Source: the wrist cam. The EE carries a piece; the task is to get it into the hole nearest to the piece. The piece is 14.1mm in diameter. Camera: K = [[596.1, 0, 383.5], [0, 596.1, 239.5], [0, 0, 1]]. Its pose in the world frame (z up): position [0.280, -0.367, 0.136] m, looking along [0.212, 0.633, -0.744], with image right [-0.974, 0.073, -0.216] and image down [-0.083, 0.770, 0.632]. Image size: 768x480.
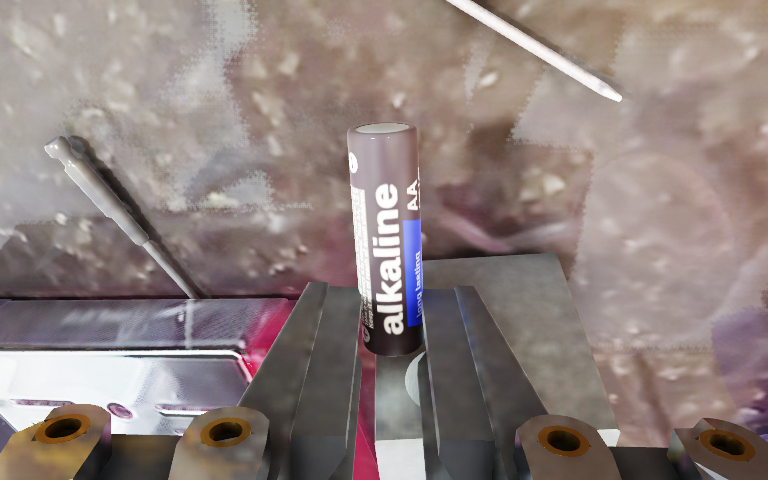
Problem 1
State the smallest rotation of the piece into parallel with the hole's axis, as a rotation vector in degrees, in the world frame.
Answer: [-18, 0, -3]
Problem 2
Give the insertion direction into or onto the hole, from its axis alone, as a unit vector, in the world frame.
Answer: [0.00, 1.00, 0.00]
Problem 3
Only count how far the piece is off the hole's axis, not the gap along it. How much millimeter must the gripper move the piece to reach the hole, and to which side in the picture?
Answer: 11.8 mm to the right
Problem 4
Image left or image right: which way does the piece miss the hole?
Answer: Image left
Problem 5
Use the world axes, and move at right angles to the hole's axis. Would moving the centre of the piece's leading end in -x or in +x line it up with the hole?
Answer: -x
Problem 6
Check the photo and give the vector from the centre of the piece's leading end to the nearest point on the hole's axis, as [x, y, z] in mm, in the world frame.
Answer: [-12.2, 0.0, 0.3]
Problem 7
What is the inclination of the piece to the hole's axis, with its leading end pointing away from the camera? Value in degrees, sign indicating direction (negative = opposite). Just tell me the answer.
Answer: -18.3
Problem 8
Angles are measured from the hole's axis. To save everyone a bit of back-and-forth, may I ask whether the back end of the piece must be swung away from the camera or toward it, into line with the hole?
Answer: Toward
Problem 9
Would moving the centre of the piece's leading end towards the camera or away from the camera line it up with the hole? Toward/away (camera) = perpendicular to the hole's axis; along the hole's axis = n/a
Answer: Towards
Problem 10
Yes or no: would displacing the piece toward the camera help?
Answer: Yes
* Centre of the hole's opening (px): (447, 379)
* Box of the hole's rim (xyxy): [405, 346, 489, 415]
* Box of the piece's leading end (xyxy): [364, 331, 423, 362]
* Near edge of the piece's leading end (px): (393, 362)
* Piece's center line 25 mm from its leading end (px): (388, 244)
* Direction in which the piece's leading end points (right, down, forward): [0.05, 0.93, 0.36]
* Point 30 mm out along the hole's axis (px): (446, 286)
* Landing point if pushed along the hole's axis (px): (396, 371)
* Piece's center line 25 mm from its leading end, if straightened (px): (386, 264)
